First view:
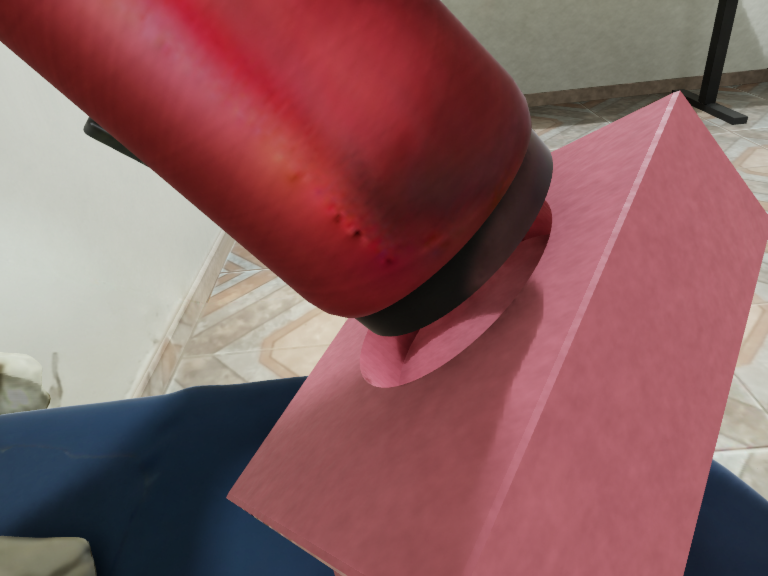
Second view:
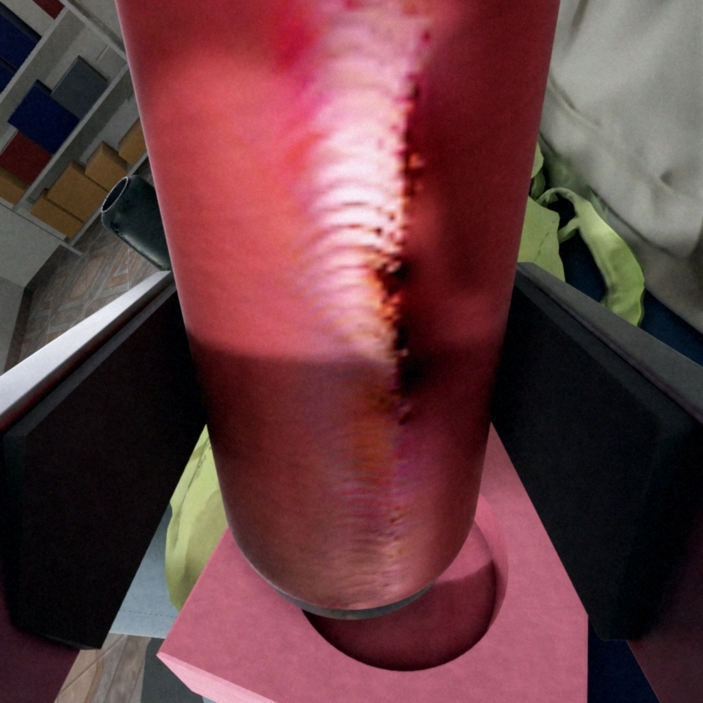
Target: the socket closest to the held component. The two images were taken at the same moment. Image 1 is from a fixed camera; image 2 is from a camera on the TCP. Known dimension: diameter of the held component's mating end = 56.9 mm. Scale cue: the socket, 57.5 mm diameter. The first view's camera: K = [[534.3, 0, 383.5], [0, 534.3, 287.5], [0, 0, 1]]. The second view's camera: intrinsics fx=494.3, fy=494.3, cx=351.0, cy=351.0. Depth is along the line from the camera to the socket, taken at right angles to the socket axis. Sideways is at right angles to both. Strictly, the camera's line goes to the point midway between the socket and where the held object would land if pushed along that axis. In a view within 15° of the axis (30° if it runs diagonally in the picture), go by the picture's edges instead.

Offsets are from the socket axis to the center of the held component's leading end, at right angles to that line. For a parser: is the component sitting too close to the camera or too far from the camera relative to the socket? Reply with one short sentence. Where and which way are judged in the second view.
It is too far from the camera.
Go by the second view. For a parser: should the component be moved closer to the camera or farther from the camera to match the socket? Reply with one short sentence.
It should be moved closer to the camera.
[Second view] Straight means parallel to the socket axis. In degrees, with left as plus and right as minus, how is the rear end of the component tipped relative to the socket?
+2°
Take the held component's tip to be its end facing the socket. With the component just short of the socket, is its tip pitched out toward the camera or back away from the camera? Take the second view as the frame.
Out toward the camera
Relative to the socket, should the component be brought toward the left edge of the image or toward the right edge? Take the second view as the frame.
It should be brought toward the right edge.
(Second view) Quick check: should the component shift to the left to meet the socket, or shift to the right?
It should shift to the right.
